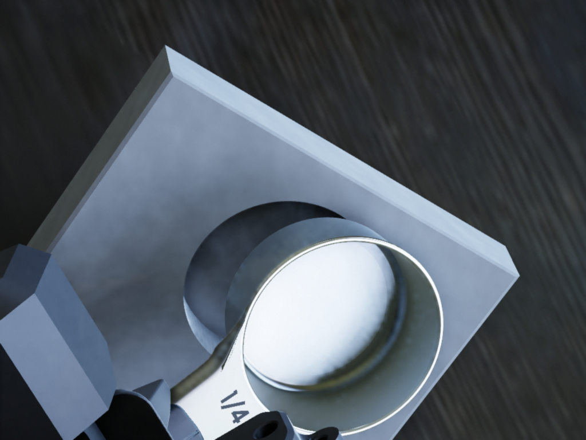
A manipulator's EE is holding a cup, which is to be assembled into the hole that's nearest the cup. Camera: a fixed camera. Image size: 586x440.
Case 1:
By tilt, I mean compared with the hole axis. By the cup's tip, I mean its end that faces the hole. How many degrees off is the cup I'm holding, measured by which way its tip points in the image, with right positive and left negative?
-10.6°

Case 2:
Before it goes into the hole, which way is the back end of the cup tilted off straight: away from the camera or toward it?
The back end is tilted 2.7° toward the camera.

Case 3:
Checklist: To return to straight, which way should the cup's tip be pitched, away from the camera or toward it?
The tip should be pitched 2.7° toward the camera.

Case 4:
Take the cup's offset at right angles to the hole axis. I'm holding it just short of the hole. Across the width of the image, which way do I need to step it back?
To the left.
